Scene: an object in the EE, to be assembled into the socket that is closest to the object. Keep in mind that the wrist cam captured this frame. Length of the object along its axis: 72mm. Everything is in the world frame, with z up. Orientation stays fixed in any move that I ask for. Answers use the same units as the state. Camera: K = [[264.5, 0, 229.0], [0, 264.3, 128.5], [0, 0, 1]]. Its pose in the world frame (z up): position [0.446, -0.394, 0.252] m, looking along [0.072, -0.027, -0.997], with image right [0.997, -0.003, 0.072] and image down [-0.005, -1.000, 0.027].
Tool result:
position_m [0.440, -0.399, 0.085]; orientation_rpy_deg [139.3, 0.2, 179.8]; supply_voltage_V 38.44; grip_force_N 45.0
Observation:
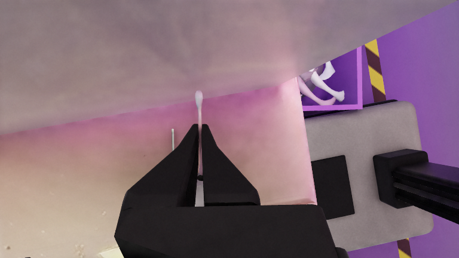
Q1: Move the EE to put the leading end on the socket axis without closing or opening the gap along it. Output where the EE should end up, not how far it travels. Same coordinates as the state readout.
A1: [0.440, -0.400, 0.088]
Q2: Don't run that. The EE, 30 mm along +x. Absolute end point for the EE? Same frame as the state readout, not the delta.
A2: [0.470, -0.399, 0.085]
